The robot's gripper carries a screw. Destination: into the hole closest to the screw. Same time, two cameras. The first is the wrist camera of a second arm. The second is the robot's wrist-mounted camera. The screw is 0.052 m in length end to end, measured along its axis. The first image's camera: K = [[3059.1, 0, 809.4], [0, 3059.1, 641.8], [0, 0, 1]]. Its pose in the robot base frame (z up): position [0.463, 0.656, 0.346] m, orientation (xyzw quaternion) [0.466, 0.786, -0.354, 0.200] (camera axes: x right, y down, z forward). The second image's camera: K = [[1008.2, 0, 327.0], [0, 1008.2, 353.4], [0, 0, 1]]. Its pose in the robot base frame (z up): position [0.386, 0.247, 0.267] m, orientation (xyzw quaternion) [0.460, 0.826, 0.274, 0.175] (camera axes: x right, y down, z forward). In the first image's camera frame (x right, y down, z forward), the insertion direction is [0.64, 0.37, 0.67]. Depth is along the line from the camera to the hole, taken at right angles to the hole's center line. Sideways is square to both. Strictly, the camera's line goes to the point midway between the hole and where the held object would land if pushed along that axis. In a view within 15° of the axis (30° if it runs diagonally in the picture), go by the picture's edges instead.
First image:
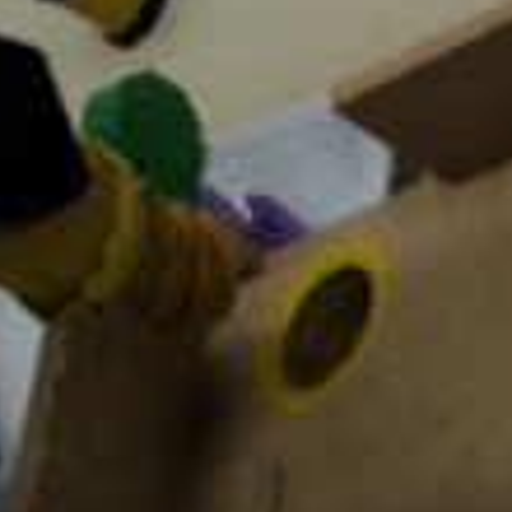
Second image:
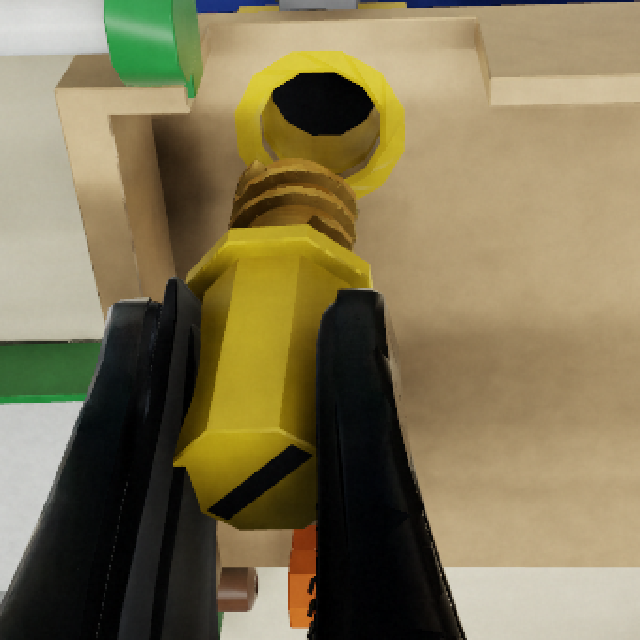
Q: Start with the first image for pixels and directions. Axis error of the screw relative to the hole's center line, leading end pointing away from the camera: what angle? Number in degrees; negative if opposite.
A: 3.5

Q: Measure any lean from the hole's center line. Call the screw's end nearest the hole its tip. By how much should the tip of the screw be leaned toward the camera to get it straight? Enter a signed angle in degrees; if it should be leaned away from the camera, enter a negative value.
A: 3.5°

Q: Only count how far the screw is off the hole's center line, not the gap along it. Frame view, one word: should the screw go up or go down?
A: up

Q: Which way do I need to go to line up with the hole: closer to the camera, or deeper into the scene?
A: Closer to the camera.

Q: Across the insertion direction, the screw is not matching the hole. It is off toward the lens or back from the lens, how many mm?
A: Back from the lens, 1.2 mm.

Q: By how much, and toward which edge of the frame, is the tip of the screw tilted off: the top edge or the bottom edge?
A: 8.5° toward the top edge
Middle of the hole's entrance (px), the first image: (321, 325)
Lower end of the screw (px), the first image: (210, 284)
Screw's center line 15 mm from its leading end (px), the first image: (120, 250)
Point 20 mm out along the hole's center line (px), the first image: (212, 261)
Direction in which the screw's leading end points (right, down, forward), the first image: [0.68, 0.22, 0.70]
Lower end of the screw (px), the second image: (297, 196)
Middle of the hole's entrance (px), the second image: (319, 132)
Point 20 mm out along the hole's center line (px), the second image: (314, 193)
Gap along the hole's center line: 17.8 mm
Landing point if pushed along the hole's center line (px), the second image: (303, 142)
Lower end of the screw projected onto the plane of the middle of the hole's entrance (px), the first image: (307, 340)

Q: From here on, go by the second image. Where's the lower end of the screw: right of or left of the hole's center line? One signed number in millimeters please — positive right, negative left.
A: -2.4

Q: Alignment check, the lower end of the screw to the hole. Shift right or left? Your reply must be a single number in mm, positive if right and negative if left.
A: 2.4

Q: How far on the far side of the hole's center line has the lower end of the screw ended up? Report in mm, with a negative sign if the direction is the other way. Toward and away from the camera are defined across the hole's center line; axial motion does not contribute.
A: 2.0

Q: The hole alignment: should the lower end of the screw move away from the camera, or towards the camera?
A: Towards
